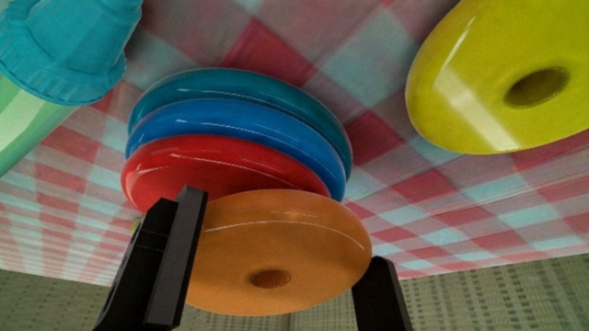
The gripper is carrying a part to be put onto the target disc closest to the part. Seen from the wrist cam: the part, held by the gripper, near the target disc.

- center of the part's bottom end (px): x=269, y=251
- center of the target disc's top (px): x=229, y=217
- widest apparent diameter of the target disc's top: 208 px
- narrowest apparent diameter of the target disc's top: 81 px
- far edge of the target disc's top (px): x=229, y=246
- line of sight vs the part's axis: 59.5°
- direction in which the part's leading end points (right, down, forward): [-0.11, -0.66, 0.74]
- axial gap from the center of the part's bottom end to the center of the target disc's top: 14.0 mm
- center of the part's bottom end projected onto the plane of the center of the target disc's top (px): x=273, y=222
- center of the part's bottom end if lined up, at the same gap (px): x=222, y=246
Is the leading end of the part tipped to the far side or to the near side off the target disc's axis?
far side
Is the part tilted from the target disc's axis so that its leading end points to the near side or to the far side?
far side
